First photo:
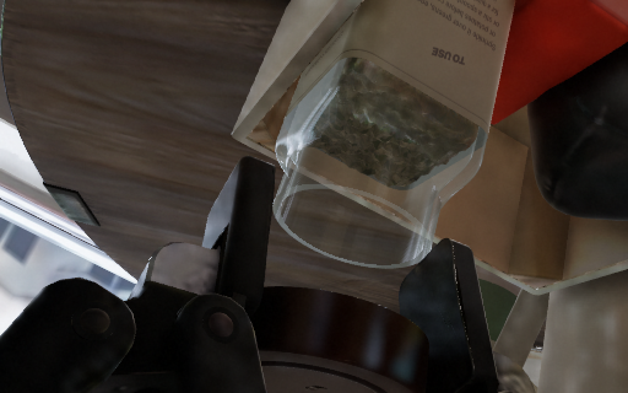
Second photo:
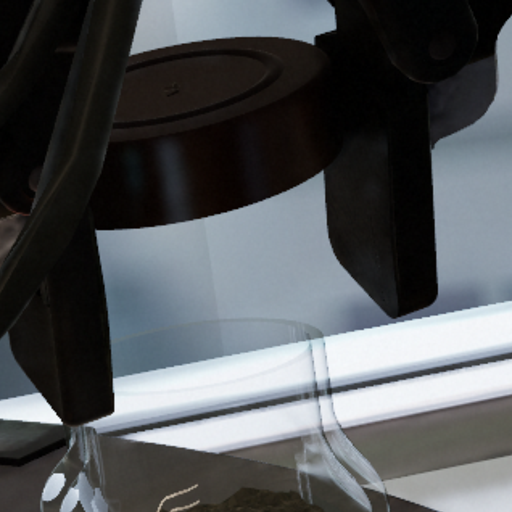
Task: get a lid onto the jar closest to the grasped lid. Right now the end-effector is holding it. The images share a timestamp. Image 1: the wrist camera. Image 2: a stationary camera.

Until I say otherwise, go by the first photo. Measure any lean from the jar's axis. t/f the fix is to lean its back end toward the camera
false
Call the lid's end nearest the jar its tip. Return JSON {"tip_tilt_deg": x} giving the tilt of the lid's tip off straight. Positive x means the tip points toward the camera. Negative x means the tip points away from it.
{"tip_tilt_deg": -2}
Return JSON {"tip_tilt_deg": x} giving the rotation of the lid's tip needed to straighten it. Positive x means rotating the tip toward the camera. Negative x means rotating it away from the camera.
{"tip_tilt_deg": 2}
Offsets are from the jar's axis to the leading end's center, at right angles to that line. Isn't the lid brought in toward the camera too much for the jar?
Yes
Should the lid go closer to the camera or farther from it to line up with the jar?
Farther
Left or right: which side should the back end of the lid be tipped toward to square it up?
Left
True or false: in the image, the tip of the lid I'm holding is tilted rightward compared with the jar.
False
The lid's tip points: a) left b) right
a
